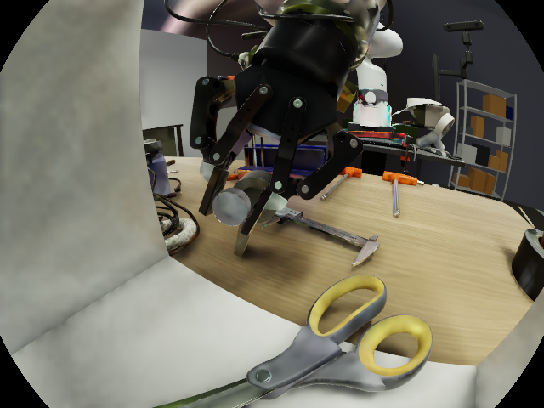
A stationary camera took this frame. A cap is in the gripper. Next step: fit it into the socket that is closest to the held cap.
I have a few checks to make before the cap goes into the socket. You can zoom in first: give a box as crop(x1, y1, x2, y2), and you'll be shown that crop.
crop(190, 130, 290, 230)
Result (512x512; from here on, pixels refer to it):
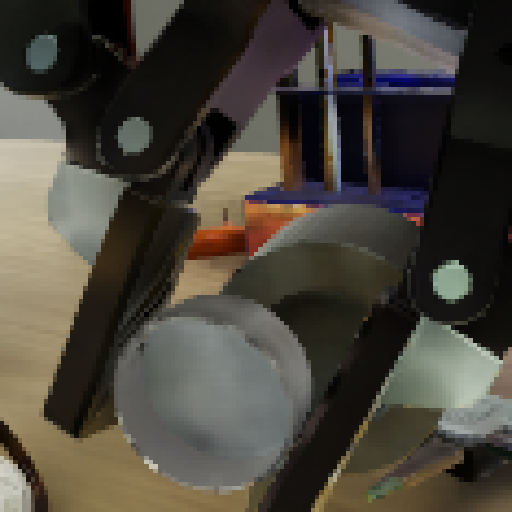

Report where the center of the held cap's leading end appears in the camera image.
(226, 376)

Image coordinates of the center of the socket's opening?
(324, 363)

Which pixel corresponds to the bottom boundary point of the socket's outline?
(327, 434)

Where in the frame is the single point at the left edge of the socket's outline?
(250, 359)

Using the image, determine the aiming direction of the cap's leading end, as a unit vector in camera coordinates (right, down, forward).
[0.16, -0.38, 0.91]

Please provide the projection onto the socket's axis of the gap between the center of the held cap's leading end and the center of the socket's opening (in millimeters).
34

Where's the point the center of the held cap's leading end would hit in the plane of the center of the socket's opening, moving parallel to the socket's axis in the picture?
(288, 303)

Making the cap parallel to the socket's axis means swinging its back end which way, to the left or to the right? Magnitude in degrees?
0°

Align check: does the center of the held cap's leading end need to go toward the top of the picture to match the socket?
no

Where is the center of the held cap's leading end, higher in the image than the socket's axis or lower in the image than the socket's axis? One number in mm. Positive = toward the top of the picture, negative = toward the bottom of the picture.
11
